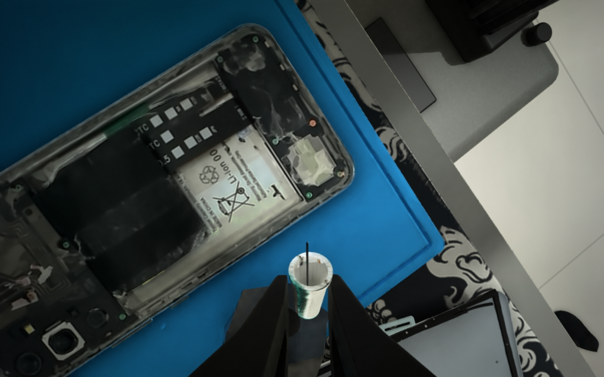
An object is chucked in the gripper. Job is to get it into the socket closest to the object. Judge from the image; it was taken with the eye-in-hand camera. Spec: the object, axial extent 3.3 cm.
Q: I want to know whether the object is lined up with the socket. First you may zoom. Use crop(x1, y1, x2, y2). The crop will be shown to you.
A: crop(200, 190, 380, 370)
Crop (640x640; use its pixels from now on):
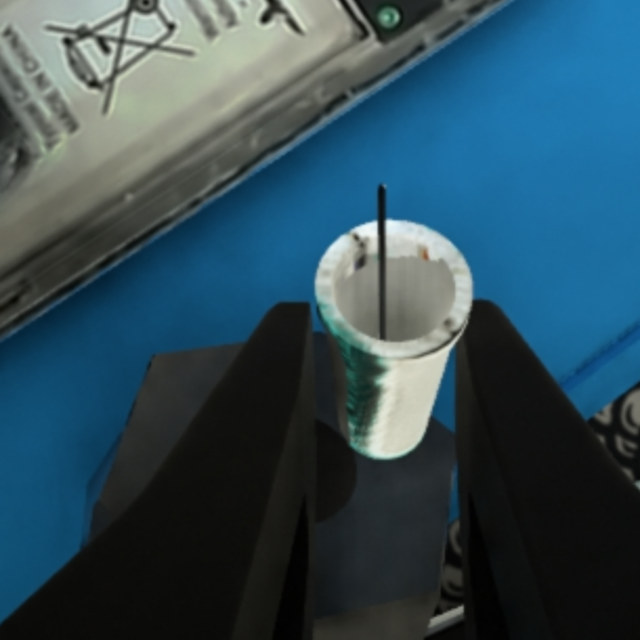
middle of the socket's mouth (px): (287, 465)
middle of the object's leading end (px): (382, 420)
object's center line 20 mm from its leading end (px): (391, 296)
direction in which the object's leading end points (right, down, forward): [-0.02, 0.69, 0.72]
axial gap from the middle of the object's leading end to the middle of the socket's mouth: 7.0 mm
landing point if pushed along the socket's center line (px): (366, 474)
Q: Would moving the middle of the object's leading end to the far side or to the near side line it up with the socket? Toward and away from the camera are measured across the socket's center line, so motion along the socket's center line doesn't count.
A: near side
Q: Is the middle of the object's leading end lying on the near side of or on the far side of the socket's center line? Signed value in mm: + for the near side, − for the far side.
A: -1.6
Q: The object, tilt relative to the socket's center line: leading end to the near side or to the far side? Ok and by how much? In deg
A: 17° to the far side
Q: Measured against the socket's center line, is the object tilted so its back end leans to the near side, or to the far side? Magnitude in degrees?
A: 17° to the near side
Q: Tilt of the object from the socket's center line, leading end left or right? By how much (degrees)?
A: 7° right
